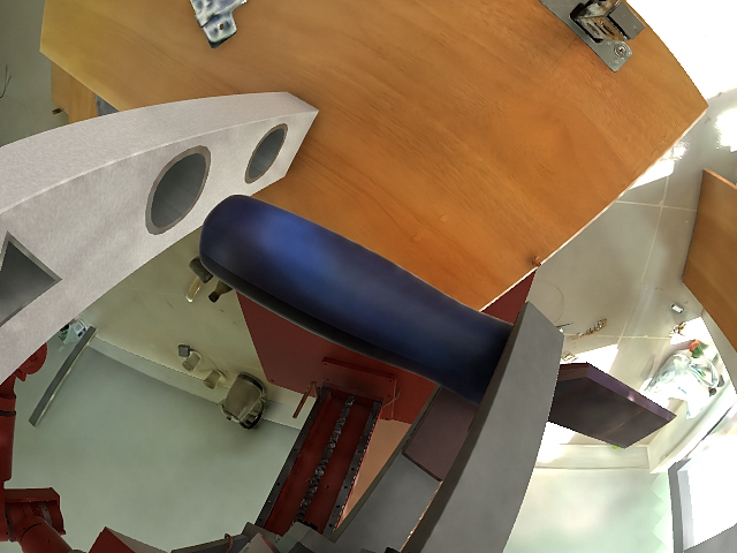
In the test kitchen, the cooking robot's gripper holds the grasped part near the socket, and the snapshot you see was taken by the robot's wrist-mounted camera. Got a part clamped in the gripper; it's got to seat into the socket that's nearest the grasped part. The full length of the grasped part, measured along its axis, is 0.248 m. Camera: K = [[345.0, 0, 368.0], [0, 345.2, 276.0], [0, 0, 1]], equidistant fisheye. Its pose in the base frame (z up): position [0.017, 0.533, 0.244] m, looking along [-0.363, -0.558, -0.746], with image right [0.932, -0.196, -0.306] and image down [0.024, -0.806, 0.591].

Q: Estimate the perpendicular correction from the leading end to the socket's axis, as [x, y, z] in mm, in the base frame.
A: [-7.4, -8.5, -14.8]
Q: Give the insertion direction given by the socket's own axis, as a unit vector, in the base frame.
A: [-0.75, 0.66, 0.00]
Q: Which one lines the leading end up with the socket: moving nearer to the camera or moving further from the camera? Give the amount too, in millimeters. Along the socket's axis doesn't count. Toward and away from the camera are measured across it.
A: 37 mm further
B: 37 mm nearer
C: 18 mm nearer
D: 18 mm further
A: D
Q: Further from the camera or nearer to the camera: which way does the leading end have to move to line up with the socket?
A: further
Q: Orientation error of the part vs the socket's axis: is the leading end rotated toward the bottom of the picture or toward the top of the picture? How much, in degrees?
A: down, 7°
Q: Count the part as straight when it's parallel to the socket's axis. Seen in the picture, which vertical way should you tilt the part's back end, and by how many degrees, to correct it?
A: Down, 7°
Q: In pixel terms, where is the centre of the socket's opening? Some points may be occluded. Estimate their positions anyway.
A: (179, 191)
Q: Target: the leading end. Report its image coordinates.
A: (209, 224)
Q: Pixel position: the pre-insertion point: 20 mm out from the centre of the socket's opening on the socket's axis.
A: (214, 216)
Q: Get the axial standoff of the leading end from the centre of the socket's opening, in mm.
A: 27 mm
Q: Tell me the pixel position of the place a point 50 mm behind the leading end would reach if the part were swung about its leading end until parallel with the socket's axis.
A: (332, 307)
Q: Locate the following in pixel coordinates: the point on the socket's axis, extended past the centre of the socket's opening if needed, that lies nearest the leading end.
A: (228, 225)
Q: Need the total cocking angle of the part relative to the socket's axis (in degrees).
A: 7°
